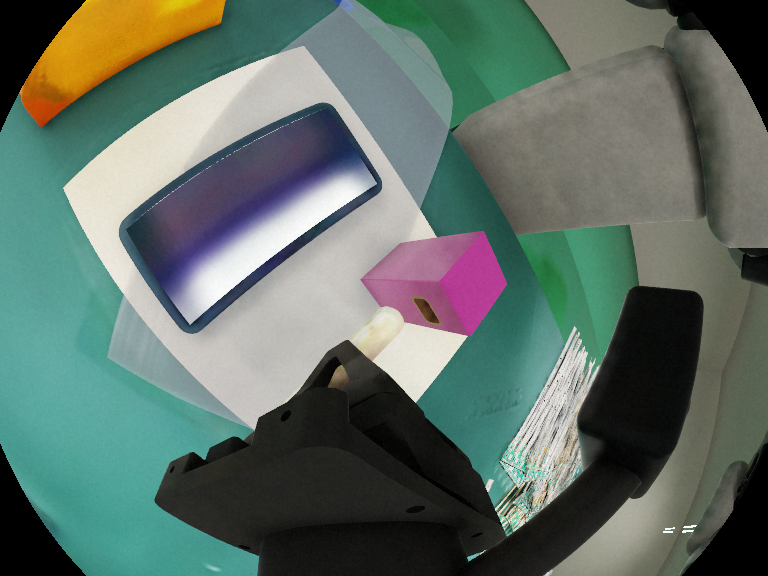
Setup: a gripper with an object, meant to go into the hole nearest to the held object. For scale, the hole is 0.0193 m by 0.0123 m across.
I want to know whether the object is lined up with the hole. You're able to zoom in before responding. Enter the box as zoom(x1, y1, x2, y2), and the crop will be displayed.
zoom(300, 240, 480, 420)
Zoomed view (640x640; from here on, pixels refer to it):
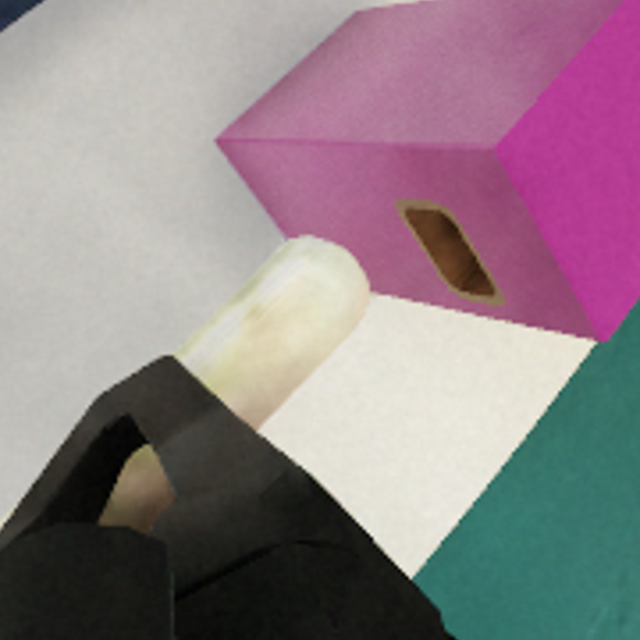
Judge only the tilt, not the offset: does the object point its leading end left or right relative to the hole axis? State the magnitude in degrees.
1° right
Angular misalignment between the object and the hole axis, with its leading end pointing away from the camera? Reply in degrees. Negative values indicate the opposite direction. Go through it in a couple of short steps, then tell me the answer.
If it were straight, the object would be seen about 69° from end-on
It's seen about 73° from end-on
Its tail end leans 73 - 69 = 4° farther from the camera, so its leading end points closer to the camera
Answer: -4
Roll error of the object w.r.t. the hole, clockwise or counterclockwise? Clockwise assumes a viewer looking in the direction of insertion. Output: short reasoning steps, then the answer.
Across its leading end, its midline runs from (331, 234) to (363, 282)
Matched to the hole, that would run from (329, 233) to (365, 283)
So it's rolled about 7° clockwise
Answer: clockwise
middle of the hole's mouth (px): (450, 252)
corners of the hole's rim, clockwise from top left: (398, 206), (447, 211), (501, 299), (452, 290)
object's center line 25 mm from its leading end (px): (237, 370)
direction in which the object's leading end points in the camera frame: [0.68, -0.65, 0.32]
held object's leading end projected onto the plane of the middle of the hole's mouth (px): (398, 205)
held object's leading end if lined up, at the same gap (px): (400, 308)
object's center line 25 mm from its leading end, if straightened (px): (240, 370)
